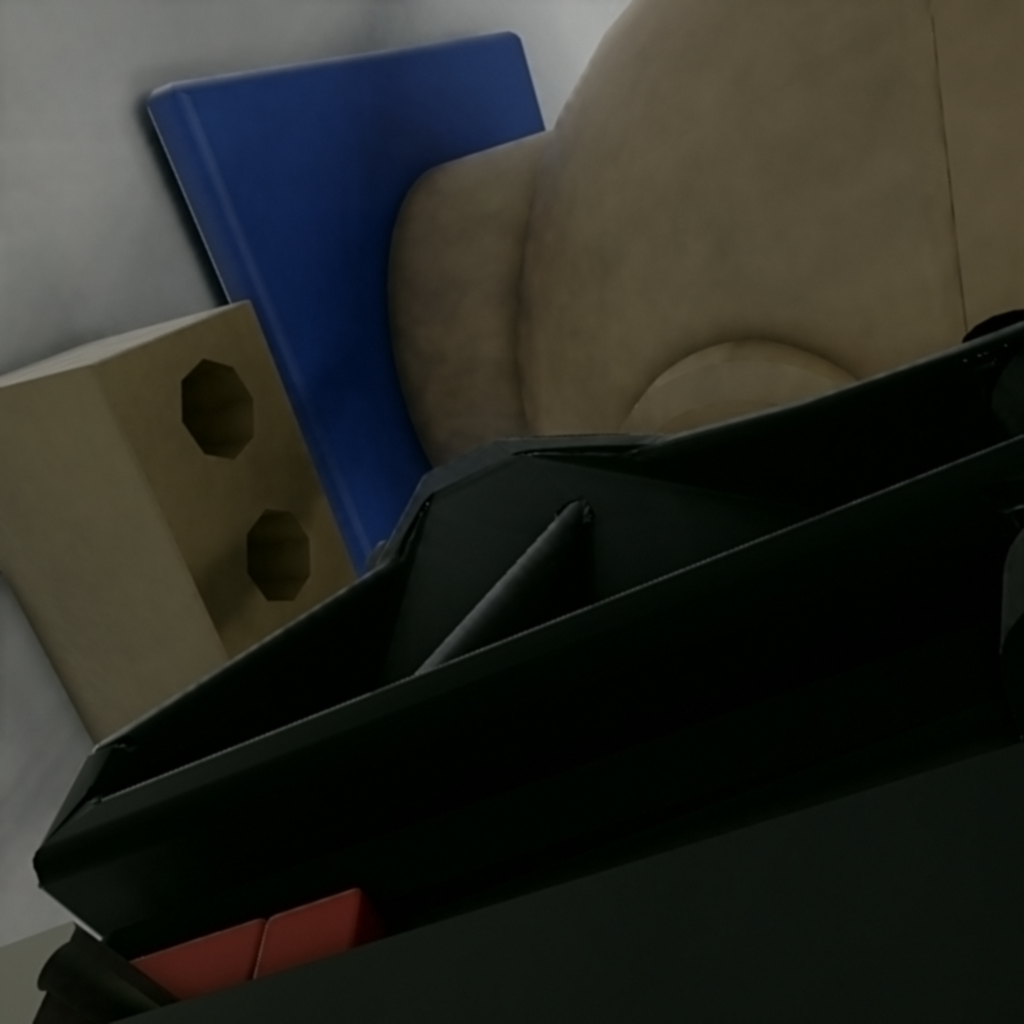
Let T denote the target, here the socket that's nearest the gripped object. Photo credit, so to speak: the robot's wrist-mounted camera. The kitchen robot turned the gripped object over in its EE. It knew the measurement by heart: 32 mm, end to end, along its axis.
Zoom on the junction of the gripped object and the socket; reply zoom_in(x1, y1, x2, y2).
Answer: zoom_in(210, 460, 420, 670)
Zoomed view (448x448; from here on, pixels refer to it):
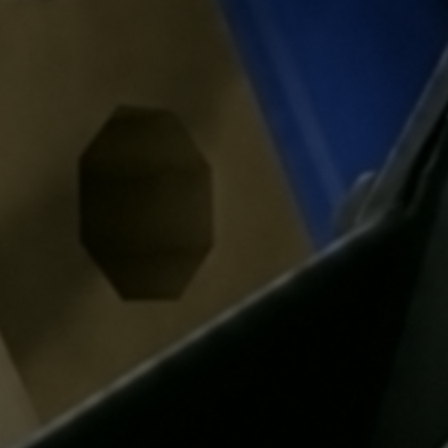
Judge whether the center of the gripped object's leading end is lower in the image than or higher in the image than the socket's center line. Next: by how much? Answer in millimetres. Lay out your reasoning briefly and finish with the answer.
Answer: Leading end at (340, 229), socket at (148, 203)
Gap along the axis ≈ 11.9 mm
Pushed straight in, it lands at (203, 241)
Its miss has a component of 42.6 px toward the bottom of the picture
Scale that way ≈ 14.56 px/mm
Offset = 42.6 / 14.56 = 2.9 mm
So: Lower, 2.9 mm
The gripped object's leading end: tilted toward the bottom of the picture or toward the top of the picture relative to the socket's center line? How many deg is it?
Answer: Down, 10 degrees
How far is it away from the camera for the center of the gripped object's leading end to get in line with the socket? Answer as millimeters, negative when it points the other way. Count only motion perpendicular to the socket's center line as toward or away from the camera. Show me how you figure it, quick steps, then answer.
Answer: Leading end at (340, 229), socket at (148, 203)
Gap along the axis ≈ 11.9 mm
Pushed straight in, it lands at (203, 241)
Its miss has a component of 50.8 px further from the camera
Scale that way ≈ 9.85 px/mm
Offset = 50.8 / 9.85 = 5.2 mm
So: -5.2
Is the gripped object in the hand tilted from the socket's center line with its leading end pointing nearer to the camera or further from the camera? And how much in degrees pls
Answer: Further, 2 degrees
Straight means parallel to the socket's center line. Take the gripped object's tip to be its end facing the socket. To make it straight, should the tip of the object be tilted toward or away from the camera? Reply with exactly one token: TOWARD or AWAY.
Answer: TOWARD
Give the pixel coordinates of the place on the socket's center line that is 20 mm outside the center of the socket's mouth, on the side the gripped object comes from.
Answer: (391, 179)
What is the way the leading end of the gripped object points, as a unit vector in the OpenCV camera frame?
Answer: [-0.83, 0.27, 0.48]
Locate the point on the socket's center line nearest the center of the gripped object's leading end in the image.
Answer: (288, 189)
